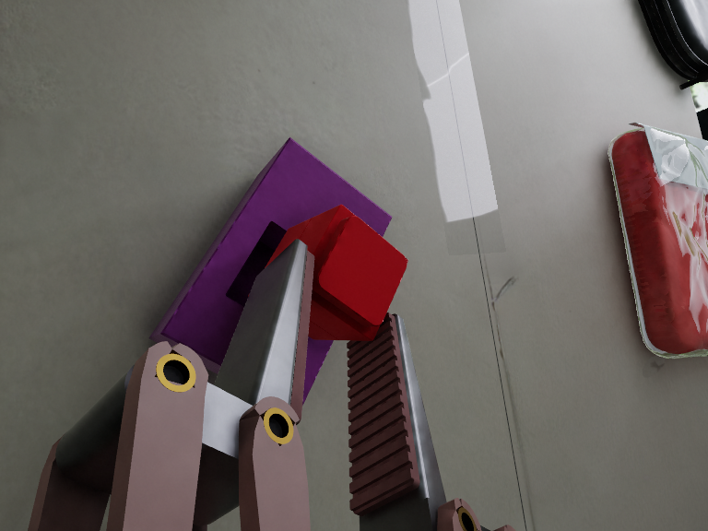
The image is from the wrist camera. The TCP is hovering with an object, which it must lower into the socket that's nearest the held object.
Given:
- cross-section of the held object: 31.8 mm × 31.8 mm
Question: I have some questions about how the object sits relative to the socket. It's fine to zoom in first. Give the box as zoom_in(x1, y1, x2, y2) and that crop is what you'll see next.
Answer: zoom_in(150, 160, 410, 420)
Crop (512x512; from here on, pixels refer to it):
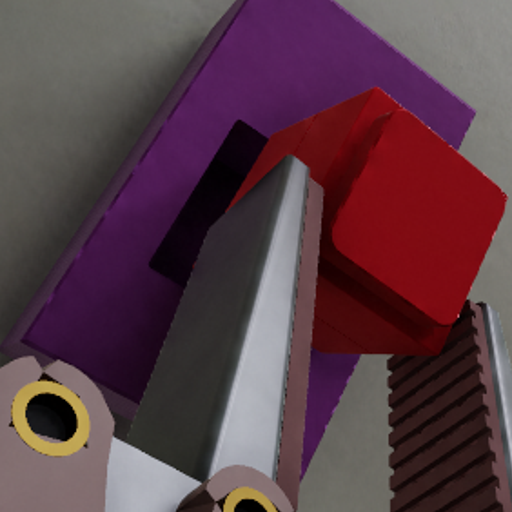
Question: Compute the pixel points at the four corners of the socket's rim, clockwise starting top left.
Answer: (238, 117), (374, 211), (300, 357), (146, 265)
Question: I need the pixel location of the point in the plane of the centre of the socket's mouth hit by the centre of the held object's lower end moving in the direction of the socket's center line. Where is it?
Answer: (289, 246)
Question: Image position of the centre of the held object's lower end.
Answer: (298, 243)
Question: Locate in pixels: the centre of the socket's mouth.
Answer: (269, 236)
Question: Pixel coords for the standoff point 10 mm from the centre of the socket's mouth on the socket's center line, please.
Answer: (288, 229)
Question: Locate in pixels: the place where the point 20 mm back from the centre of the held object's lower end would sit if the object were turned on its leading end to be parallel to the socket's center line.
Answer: (341, 227)
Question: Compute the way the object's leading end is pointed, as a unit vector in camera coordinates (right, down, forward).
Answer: [-0.56, 0.13, 0.82]
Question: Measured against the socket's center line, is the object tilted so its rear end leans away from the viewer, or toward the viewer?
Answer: away
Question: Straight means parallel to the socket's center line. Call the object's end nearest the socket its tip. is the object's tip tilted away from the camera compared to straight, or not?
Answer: no
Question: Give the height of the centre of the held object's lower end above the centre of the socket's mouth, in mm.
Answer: 4.8 mm
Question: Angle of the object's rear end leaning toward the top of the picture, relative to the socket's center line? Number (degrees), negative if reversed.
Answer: -4
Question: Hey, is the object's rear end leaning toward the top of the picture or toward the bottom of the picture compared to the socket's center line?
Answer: down
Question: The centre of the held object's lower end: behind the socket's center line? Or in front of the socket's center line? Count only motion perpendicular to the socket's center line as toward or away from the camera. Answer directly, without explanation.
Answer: behind
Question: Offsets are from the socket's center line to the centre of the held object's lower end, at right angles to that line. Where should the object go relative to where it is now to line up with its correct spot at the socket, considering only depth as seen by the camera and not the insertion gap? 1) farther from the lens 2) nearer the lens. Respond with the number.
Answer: 2
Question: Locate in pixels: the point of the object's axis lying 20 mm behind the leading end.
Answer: (349, 232)
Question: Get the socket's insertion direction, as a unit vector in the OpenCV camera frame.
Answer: [-0.49, 0.18, 0.85]
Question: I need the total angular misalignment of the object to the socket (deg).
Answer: 5 degrees
